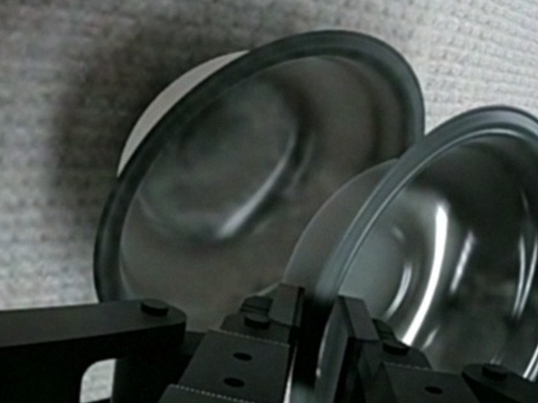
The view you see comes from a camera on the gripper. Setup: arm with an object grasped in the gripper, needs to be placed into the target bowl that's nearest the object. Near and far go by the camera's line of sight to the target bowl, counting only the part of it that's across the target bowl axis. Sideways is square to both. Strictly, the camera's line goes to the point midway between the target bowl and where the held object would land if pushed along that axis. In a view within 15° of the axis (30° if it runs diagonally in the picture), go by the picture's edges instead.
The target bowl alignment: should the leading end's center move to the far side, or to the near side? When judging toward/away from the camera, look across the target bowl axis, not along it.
near side
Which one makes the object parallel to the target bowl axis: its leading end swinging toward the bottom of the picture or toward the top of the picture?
up
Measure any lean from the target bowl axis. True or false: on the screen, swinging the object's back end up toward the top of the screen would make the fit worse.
True
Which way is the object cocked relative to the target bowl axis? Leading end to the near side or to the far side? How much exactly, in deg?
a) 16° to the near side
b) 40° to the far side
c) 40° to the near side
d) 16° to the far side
d
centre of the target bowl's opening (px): [281, 217]
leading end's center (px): [367, 279]
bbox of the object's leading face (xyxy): [283, 179, 434, 371]
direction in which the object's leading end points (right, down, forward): [-0.68, -0.18, 0.71]
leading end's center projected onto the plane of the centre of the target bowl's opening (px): [320, 234]
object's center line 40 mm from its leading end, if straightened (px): [449, 355]
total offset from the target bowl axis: 2.6 cm
